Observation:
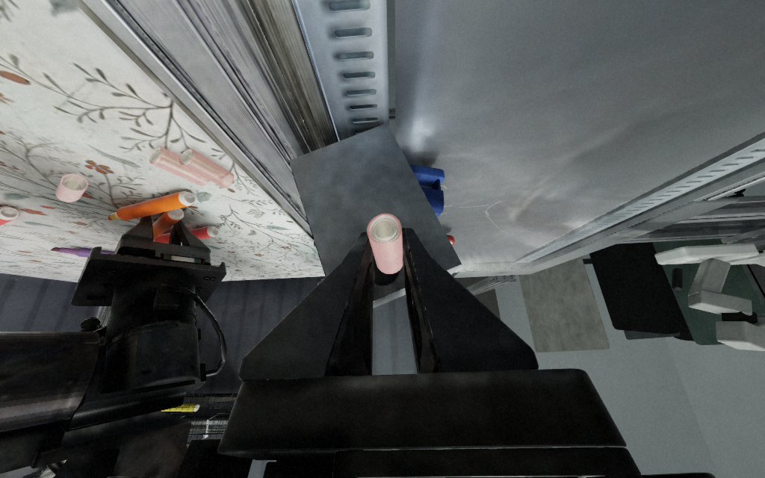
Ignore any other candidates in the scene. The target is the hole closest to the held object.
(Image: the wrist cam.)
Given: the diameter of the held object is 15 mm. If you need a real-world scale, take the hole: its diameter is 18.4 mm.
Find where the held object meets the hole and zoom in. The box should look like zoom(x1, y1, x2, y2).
zoom(360, 200, 460, 300)
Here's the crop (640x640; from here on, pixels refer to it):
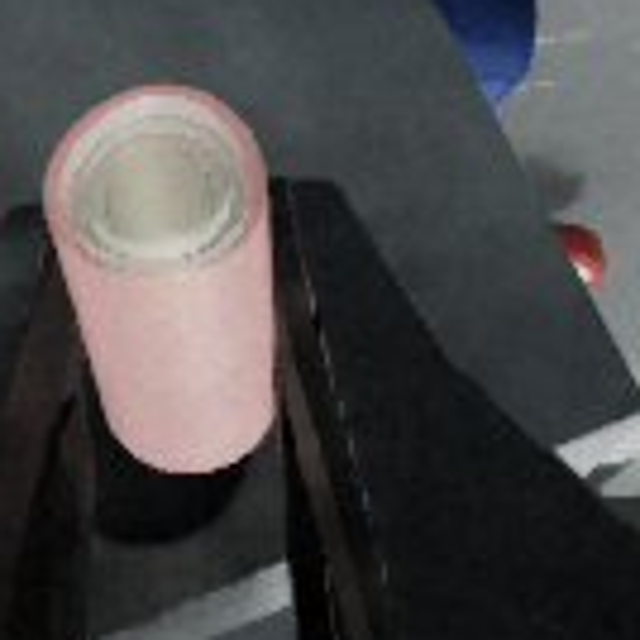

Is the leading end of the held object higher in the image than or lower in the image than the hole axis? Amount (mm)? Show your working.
Leading end at [190, 390], hole at [145, 441]
Gap along the axis ≈ 6.0 mm
Pushed straight in, it lands at [193, 406]
Its miss has a component of 33.8 px up in the image
Scale that way ≈ 11.1 px/mm
Offset = 33.8 / 11.1 = 3.0 mm
Final answer: 3.0 mm higher

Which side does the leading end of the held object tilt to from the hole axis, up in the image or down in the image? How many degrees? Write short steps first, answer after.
Leading end at [190, 390]
30 mm back along its center line: [161, 216]
If it were straight, that would be at [167, 284]
The difference has a component of 71.1 px up in the image
At about 14.03 px/mm, that's 71.1 / 14.03 = 5.1 mm
Its back end leans asin(5.1 / 30) = 10° that way, so its leading end points down in the image
Final answer: 10° down

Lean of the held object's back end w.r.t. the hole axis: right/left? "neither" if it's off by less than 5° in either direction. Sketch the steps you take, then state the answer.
Leading end at [190, 390]
30 mm back along its center line: [161, 216]
If it were straight, that would be at [167, 284]
The difference has a component of 6.1 px left
At about 14.79 px/mm, that's 6.1 / 14.79 = 0.4 mm
Its back end leans asin(0.4 / 30) = 1° that way, so its leading end points right
Final answer: neither

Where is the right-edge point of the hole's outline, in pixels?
[249, 439]

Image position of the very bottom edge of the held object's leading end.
[190, 474]

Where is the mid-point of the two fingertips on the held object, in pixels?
[173, 254]

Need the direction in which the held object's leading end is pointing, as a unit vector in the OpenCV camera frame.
[0.09, 0.48, 0.87]

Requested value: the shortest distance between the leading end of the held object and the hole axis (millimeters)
5.3
